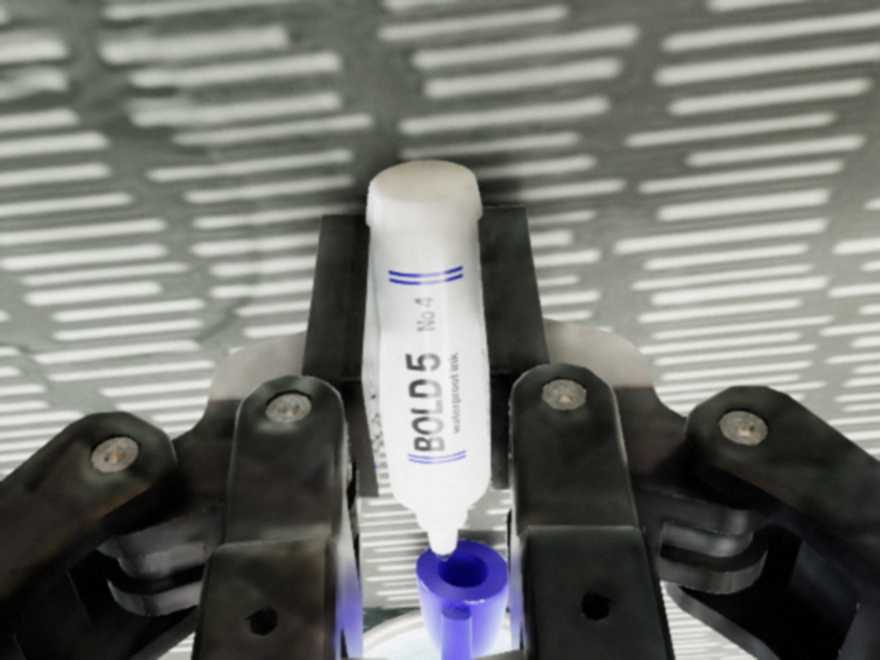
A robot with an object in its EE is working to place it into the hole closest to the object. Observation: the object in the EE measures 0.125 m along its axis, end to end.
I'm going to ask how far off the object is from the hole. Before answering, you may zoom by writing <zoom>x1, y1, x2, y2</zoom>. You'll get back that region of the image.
<zoom>380, 500, 520, 640</zoom>
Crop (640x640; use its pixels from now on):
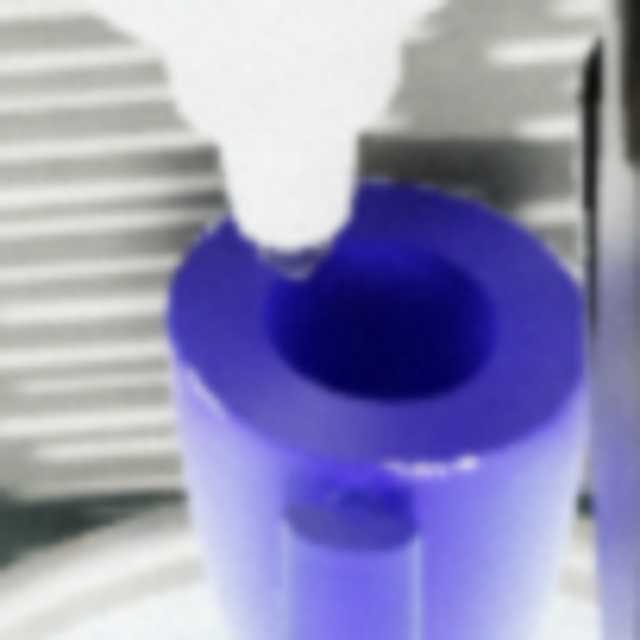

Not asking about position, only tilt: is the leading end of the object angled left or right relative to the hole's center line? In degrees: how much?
1° right

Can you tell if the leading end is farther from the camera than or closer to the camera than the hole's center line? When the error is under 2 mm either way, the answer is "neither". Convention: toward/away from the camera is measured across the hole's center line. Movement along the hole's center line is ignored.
Farther

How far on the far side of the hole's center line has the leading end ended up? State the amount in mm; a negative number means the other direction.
2.5

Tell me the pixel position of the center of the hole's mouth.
(380, 321)

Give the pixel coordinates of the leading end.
(296, 271)

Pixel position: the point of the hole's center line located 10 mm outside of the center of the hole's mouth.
(379, 234)

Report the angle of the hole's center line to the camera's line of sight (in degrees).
25

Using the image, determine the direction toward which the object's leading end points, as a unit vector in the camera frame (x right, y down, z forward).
[0.03, 0.61, 0.79]

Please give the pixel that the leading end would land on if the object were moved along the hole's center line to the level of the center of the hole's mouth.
(296, 278)

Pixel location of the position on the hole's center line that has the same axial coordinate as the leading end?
(380, 315)
